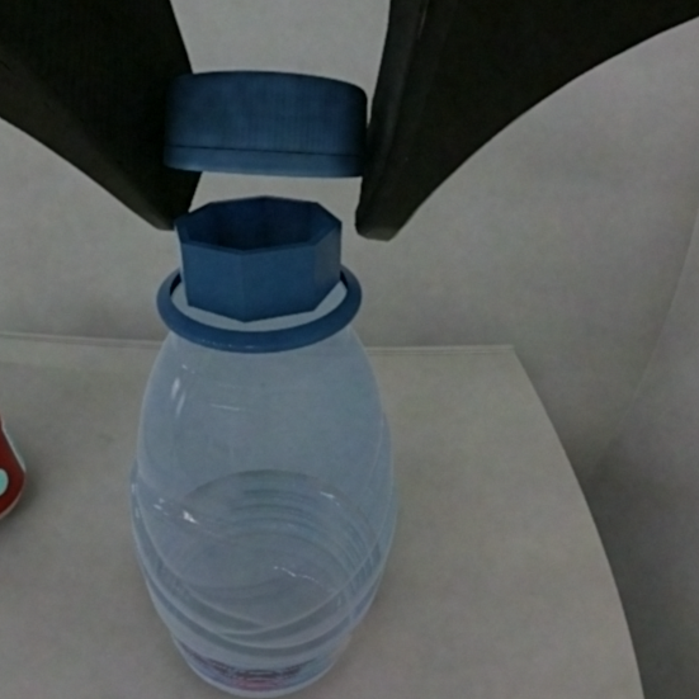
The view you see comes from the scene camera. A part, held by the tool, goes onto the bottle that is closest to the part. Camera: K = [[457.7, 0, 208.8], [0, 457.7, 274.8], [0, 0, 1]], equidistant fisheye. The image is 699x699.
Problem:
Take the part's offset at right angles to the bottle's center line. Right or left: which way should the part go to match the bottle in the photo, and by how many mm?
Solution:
Left, 2 mm
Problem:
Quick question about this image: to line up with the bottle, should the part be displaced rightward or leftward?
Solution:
It should be displaced leftward.
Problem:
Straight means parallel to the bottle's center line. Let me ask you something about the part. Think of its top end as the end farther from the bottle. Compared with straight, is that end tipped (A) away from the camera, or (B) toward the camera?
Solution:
A
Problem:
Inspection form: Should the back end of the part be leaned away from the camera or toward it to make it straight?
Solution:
The back end should be leaned 9° toward the camera.
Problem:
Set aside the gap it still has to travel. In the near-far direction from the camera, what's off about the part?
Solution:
It's too far from the camera.
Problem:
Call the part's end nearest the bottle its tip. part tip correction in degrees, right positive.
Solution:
6
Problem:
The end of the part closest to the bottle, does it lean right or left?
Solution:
It leans left.
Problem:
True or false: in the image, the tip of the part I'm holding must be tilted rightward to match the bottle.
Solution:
True
